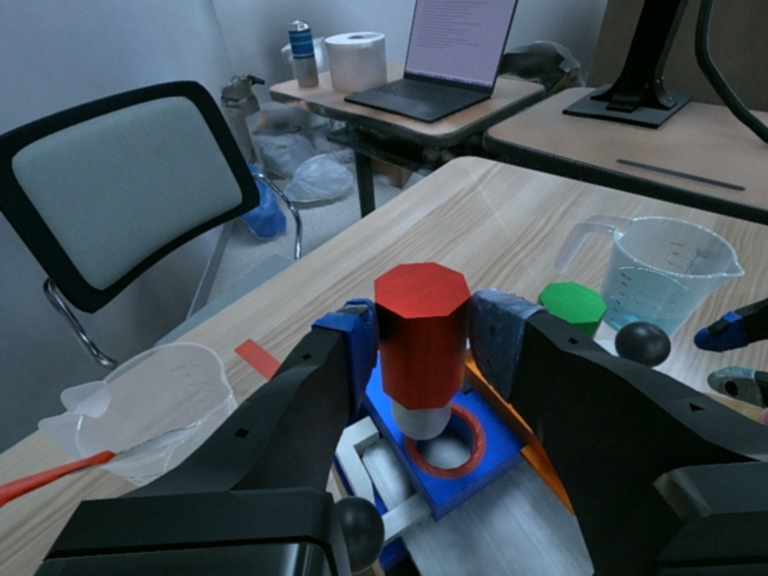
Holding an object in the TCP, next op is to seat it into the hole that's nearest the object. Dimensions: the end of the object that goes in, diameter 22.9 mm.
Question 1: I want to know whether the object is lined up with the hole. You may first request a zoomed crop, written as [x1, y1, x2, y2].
[290, 230, 610, 550]
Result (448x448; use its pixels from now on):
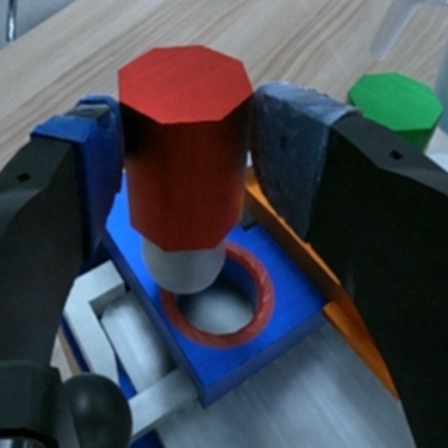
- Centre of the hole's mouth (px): (216, 289)
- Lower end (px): (183, 262)
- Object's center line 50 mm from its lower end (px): (183, 127)
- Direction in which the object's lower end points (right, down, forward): [0.06, 0.81, 0.58]
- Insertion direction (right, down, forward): [0.07, 0.75, 0.66]
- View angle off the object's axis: 36°
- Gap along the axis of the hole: 0.010 m
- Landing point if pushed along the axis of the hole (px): (183, 279)
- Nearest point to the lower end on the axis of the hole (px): (217, 272)
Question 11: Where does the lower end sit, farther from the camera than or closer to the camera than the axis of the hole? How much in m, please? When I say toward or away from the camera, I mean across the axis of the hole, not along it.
Farther, 0.002 m
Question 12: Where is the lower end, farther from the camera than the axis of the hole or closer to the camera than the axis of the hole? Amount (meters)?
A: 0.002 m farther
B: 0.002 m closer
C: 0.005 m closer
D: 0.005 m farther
A
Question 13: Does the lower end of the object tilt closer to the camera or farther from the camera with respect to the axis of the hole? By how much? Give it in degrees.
Closer, 6°
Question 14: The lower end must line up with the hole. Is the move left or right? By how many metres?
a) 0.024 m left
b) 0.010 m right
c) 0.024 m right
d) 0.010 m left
b
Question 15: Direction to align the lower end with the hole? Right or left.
Right
